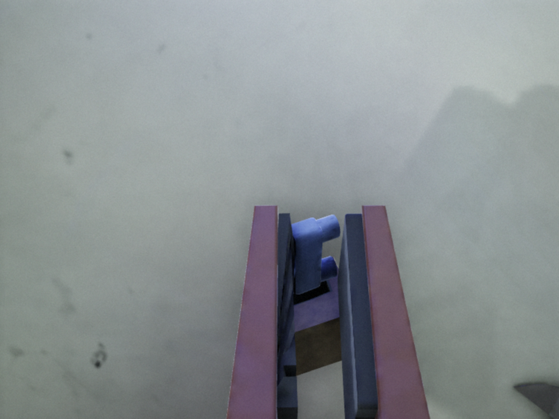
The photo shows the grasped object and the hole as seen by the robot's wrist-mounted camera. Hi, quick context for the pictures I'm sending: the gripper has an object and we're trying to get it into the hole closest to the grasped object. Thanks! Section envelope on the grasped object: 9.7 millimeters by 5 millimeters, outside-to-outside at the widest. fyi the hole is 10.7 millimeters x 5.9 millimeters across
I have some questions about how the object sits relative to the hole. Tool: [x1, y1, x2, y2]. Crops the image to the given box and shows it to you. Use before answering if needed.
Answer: [230, 199, 450, 419]
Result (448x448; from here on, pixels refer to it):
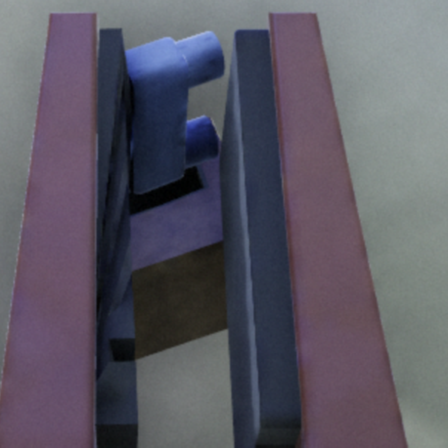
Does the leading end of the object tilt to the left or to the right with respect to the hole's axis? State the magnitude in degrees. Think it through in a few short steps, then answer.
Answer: Leading end at (167, 169)
10 mm back along its center line: (169, 107)
If it were straight, that would be at (148, 104)
The difference has a component of 19.1 px to the right
At about 10.08 px/mm, that's 19.1 / 10.08 = 1.9 mm
Its rear end leans asin(1.9 / 10) = 11° that way, so its leading end points to the left
=> 11 degrees left
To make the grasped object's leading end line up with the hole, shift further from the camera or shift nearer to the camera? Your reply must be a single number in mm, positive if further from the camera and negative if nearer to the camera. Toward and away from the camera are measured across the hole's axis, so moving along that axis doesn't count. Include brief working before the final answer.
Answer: Leading end at (167, 169), hole at (154, 186)
Gap along the axis ≈ 9.3 mm
Pushed straight in, it lands at (184, 224)
Its miss has a component of 45.8 px nearer to the camera
Scale that way ≈ 6.9 px/mm
Offset = 45.8 / 6.9 = 6.6 mm
=> 6.6
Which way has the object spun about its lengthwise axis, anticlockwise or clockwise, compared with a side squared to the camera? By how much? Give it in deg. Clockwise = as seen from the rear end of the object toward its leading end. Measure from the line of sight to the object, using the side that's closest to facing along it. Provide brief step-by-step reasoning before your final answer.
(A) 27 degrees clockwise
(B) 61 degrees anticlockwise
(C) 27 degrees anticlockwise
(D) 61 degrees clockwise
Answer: Across its leading end, its midline runs from (125, 185) to (209, 154)
Square to the camera, that would run from (121, 168) to (214, 171)
So it's rolled about 27° anticlockwise
=> C
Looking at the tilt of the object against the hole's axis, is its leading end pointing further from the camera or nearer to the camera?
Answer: Further
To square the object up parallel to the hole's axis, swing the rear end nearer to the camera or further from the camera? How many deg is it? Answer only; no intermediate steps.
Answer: 6 degrees further
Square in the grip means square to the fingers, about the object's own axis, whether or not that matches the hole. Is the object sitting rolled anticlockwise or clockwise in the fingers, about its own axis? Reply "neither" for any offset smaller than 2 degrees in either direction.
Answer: Anticlockwise
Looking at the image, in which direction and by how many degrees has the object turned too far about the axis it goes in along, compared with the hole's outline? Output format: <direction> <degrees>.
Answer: counterclockwise 10
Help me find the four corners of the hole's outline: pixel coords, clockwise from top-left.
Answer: (103, 182), (191, 153), (206, 189), (115, 220)
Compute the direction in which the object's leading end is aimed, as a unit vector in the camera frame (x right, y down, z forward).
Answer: [0.02, 0.70, 0.71]
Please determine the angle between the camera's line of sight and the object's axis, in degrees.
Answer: 38
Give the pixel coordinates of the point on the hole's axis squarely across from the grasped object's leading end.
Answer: (137, 130)
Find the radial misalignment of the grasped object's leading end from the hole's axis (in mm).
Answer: 6.9
